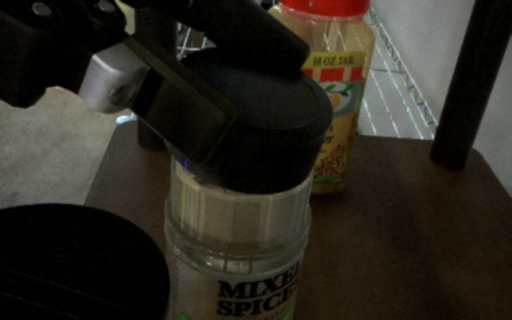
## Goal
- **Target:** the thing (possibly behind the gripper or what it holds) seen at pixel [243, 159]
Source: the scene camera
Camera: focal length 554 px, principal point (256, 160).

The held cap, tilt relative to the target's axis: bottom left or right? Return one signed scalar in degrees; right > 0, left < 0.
-10
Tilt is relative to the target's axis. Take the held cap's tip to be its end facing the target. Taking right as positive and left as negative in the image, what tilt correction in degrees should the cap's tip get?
10°
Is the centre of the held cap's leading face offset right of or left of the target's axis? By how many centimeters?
left, 0.19 cm
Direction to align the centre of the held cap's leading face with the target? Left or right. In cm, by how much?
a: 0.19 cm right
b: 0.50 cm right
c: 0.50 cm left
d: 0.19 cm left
a
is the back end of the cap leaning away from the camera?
no
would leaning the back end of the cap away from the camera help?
yes
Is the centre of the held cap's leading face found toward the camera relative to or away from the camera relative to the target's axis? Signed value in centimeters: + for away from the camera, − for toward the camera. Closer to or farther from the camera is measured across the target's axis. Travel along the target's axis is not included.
0.02
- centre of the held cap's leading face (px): (239, 141)
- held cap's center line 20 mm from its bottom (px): (254, 93)
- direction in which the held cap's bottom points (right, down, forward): [-0.27, 0.76, 0.60]
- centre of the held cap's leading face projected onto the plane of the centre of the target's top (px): (237, 158)
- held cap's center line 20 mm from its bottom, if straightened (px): (243, 88)
